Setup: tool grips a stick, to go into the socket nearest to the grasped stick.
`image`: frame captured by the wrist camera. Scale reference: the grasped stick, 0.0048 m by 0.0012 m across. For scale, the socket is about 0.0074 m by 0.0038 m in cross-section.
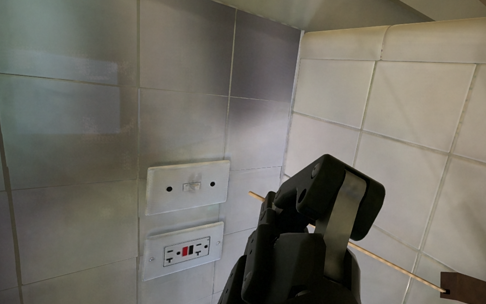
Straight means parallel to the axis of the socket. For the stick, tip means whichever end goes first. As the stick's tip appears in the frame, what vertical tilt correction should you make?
Tip tilted up
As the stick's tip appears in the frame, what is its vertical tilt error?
Tip tilted down
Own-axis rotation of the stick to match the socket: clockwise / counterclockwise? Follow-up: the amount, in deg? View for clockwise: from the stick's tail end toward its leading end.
Hard to tell from this view: probably between 19° clockwise and 31° counterclockwise. I'd look again from closer, or from another side.
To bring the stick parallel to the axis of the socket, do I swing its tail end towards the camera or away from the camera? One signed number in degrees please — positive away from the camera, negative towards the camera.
5
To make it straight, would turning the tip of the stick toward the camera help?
Yes
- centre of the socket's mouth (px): (446, 291)
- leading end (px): (443, 291)
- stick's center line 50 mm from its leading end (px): (395, 266)
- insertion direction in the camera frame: [0.93, 0.34, 0.14]
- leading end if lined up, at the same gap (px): (443, 290)
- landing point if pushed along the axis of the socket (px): (446, 292)
